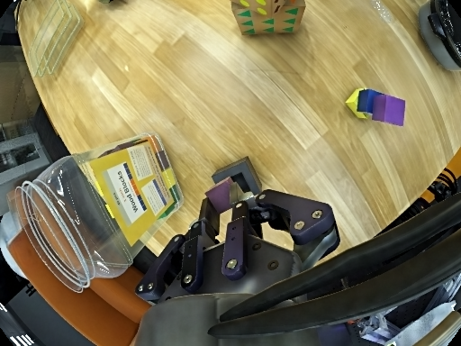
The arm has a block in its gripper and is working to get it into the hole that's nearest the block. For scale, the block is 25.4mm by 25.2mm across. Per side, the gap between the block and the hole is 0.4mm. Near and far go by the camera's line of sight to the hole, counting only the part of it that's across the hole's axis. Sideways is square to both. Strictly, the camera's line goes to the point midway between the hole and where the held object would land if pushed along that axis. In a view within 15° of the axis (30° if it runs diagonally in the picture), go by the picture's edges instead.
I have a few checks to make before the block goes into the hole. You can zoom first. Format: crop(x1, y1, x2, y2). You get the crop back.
crop(170, 130, 270, 230)
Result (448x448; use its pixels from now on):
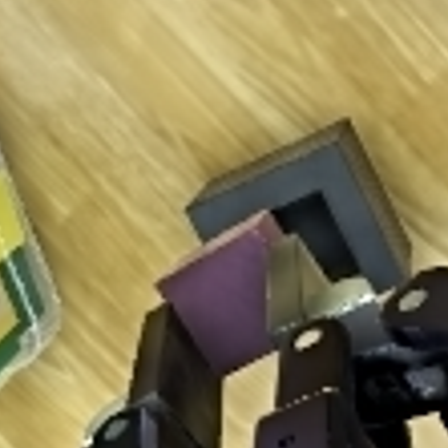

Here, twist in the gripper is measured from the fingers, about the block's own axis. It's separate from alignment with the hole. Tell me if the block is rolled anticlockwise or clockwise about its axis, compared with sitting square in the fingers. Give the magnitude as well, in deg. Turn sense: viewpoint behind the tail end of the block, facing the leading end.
0°

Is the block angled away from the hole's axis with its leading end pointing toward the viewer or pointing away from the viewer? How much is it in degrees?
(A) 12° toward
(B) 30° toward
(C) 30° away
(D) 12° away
D

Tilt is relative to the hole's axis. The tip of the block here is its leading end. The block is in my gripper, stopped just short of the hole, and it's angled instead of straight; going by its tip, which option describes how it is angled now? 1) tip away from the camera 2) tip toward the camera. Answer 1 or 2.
1

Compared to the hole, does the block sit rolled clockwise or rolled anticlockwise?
anticlockwise

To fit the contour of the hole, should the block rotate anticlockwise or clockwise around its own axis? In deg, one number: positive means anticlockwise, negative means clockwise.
-4

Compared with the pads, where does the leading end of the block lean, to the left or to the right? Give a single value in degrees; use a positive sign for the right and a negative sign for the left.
0

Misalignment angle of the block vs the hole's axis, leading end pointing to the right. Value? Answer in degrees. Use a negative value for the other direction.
-1

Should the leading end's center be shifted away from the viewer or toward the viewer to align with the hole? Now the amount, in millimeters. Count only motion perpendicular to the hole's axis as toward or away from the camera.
0.5 mm away
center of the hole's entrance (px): (298, 250)
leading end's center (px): (249, 278)
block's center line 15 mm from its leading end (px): (241, 294)
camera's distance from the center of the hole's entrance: 23.1 cm
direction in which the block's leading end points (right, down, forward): [0.10, -0.14, 0.99]

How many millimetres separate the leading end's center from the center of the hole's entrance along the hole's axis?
Unclear at this size: about 18 to 42 mm. A closer look would help.
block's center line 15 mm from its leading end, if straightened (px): (234, 305)
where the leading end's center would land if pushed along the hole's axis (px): (272, 236)
